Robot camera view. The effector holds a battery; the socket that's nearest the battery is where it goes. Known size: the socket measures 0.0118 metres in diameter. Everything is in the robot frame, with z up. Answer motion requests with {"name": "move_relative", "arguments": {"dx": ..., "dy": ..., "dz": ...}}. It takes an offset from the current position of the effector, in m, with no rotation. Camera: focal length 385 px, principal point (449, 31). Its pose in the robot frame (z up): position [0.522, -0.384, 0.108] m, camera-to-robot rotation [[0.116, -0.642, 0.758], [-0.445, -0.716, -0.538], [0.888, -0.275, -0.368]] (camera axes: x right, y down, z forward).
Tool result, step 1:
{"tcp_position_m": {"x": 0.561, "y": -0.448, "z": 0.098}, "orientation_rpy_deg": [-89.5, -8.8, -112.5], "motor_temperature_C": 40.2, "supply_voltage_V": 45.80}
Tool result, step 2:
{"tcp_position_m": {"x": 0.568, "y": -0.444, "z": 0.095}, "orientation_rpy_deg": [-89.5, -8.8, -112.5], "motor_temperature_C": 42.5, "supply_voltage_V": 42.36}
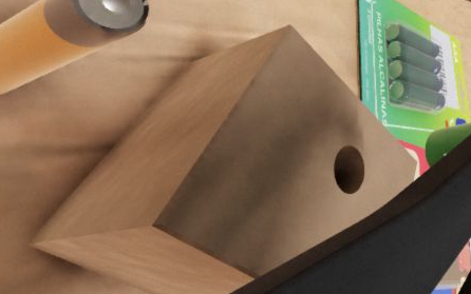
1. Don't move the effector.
{"name": "move_relative", "arguments": {"dx": 0.000, "dy": 0.000, "dz": 0.000}}
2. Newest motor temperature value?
42.5 C
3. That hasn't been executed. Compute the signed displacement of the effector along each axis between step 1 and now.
{"x": 0.007, "y": 0.004, "z": -0.003}
